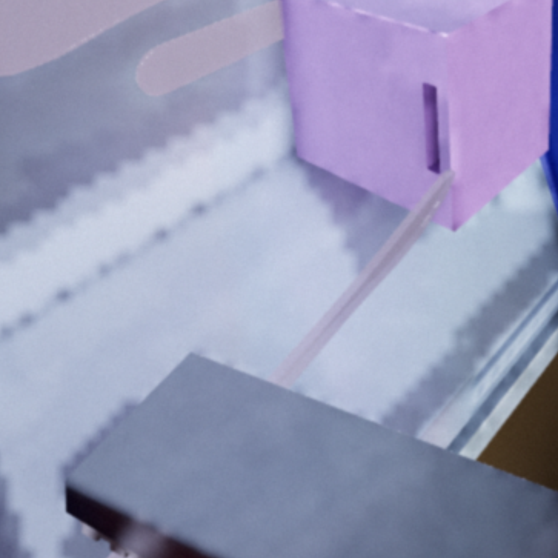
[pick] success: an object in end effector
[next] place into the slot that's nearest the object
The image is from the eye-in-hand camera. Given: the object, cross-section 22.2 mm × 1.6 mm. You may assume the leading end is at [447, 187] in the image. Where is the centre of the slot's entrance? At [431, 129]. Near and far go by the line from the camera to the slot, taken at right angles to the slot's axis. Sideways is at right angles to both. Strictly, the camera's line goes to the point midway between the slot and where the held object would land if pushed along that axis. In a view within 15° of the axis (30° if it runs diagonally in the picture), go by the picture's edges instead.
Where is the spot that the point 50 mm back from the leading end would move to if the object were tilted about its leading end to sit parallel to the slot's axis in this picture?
[297, 307]
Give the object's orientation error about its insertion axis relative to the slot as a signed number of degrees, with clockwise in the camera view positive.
22°
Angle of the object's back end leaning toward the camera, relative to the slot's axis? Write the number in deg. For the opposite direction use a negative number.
+16
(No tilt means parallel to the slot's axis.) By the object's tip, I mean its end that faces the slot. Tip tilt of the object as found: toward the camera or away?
As found, the tip is tilted 16° away from the camera.
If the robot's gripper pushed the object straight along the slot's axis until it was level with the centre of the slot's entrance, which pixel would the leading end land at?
[448, 186]
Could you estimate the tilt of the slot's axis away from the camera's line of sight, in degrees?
49 degrees
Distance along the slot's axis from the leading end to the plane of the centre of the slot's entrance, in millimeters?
0.5 mm
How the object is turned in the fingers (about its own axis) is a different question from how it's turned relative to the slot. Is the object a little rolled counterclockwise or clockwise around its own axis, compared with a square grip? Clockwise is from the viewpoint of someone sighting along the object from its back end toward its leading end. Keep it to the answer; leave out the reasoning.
clockwise
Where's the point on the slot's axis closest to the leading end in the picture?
[430, 130]
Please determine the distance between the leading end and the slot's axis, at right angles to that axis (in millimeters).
15.6 mm
